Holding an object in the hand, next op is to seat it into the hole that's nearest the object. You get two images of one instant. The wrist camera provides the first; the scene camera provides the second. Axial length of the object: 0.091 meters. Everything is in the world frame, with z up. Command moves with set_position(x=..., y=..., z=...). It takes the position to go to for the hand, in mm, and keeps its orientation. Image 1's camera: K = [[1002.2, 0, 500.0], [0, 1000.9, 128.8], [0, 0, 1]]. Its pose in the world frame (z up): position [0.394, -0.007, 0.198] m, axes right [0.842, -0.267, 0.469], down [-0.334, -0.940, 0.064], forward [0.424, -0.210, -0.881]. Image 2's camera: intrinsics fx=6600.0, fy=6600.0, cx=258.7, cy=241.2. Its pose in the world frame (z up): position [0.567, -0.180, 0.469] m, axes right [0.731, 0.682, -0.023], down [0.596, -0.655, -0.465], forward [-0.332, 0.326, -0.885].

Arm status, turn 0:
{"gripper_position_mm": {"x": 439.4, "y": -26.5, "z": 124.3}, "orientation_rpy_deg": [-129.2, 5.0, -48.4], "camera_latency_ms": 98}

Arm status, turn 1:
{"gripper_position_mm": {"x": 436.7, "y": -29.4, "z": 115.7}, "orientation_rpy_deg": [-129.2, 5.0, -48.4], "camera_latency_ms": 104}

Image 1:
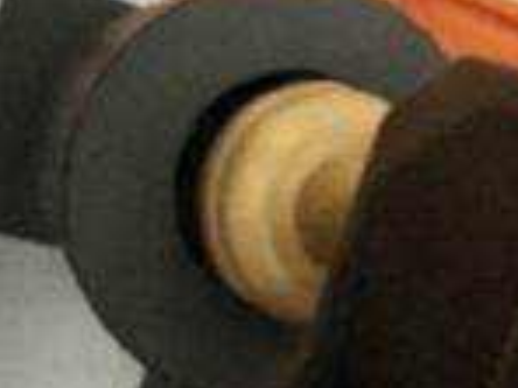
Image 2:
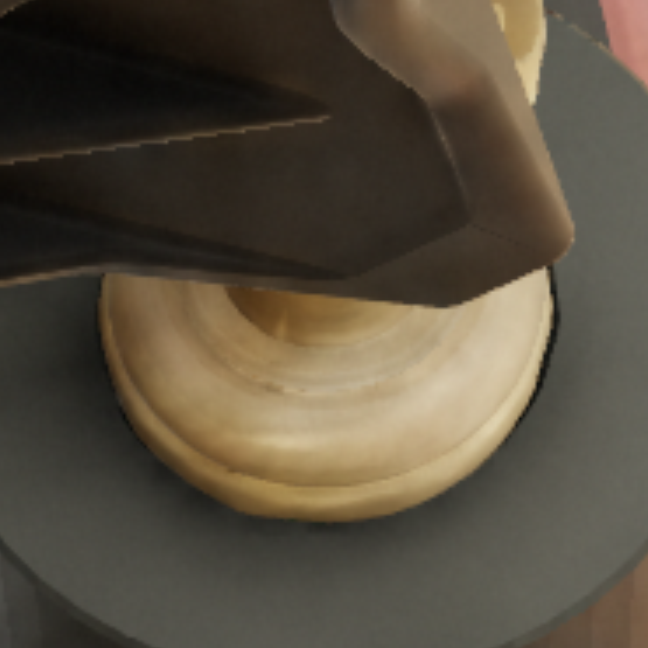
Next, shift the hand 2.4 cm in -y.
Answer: set_position(x=436.7, y=-53.4, z=115.7)

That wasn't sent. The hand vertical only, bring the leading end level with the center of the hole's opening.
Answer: set_position(x=436.7, y=-29.4, z=114.2)
